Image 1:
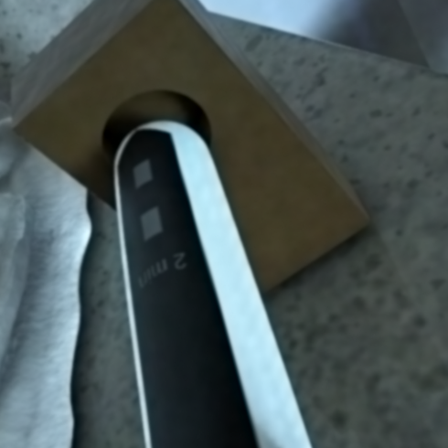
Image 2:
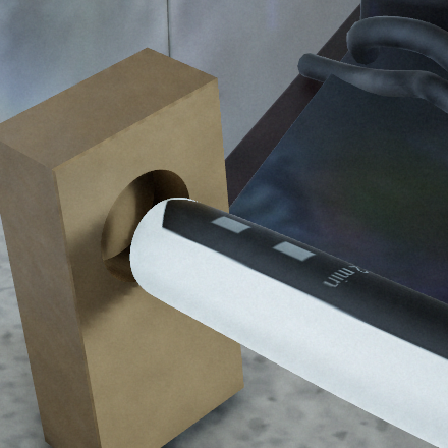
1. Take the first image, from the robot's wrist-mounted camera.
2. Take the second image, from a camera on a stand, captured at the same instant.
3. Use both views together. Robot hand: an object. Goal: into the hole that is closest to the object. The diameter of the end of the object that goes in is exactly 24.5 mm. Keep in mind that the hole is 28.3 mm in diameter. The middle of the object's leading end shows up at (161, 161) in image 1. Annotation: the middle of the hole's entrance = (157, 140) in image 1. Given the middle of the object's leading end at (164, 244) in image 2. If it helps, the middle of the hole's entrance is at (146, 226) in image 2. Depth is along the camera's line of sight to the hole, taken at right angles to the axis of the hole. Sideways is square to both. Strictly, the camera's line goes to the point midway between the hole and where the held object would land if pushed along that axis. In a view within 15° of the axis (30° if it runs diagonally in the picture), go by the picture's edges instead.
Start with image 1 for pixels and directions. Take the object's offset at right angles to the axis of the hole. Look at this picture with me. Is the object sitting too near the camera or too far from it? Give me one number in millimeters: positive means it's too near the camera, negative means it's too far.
-1.6 mm

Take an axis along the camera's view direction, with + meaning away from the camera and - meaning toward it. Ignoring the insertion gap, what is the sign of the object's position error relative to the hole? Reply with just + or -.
+

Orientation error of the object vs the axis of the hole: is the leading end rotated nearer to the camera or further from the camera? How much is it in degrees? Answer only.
further, 5°

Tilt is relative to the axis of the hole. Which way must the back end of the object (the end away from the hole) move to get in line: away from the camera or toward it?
Away from the camera
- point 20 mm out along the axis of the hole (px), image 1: (169, 188)
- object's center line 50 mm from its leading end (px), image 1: (189, 291)
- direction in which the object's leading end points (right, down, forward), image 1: [-0.11, -0.65, 0.75]
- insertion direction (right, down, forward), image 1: [-0.15, -0.71, 0.69]
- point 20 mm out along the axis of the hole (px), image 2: (206, 259)
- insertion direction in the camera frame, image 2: [-0.68, -0.36, 0.64]
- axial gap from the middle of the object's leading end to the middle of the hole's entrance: 6.9 mm
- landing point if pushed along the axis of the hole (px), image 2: (144, 232)
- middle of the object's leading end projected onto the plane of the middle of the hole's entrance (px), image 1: (157, 145)

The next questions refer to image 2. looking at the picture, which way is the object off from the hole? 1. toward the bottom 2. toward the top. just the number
1
